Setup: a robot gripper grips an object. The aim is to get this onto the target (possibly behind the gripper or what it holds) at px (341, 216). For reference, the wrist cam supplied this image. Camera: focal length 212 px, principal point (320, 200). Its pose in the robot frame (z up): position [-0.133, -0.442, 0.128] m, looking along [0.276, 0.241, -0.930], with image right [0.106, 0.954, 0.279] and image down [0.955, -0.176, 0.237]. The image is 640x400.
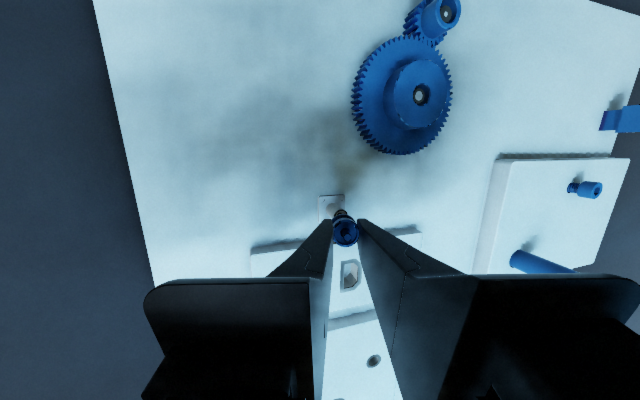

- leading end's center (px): (342, 226)
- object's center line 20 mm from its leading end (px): (347, 236)
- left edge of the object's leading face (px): (329, 227)
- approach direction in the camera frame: [-0.28, -0.24, 0.93]
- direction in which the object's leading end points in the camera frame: [0.01, -0.09, 1.00]
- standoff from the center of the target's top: 2.8 mm
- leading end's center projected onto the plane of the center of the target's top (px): (340, 225)
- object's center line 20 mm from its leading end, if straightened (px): (358, 242)

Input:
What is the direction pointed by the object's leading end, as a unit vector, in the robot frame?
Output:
[0.19, 0.26, -0.95]

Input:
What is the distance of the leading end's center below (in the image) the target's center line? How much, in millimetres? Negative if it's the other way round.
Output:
4.9

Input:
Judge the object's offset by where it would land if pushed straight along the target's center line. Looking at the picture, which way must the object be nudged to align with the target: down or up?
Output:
Up

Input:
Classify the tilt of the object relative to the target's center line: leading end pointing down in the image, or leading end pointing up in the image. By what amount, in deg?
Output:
down, 9 degrees

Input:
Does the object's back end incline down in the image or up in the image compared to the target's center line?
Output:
up

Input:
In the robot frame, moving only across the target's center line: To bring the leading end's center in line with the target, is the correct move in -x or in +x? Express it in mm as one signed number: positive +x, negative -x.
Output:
-4.9

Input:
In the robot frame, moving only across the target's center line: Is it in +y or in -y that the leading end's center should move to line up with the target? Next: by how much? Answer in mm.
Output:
+y, 0.6 mm

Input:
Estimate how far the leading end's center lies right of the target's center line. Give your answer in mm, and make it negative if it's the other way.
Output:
0.0
